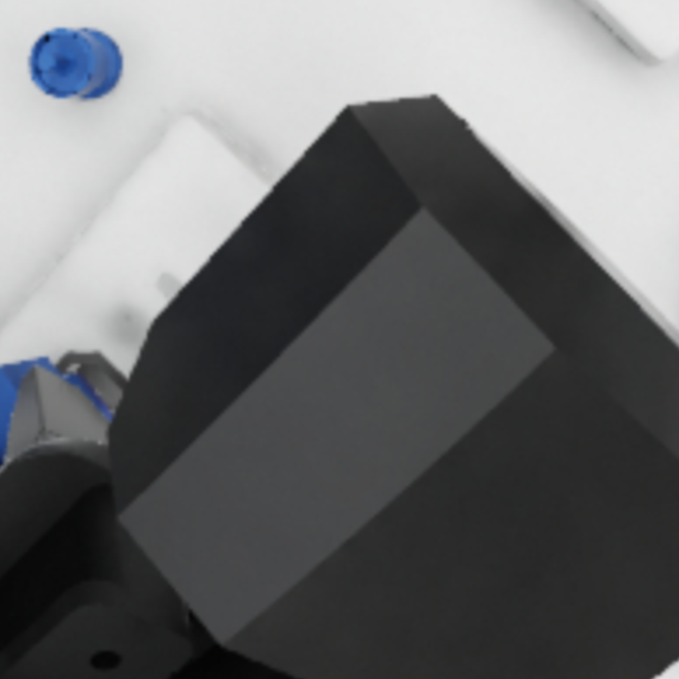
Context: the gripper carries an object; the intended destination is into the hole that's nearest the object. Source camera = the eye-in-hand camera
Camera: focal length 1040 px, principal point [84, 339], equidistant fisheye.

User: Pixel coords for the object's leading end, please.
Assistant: [87, 409]

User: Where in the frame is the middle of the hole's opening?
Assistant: [101, 401]

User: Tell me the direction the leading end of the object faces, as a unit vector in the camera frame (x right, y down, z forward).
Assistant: [0.50, -0.09, 0.86]

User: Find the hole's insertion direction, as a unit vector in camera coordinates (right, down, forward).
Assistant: [0.37, -0.22, 0.90]

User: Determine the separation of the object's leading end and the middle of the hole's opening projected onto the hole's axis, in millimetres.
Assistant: 3

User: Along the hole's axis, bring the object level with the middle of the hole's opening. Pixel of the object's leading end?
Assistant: [94, 405]

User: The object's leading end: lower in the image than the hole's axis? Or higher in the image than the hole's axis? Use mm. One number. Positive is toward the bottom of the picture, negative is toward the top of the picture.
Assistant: +1

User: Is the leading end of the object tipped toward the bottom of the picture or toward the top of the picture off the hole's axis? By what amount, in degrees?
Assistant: 7° down
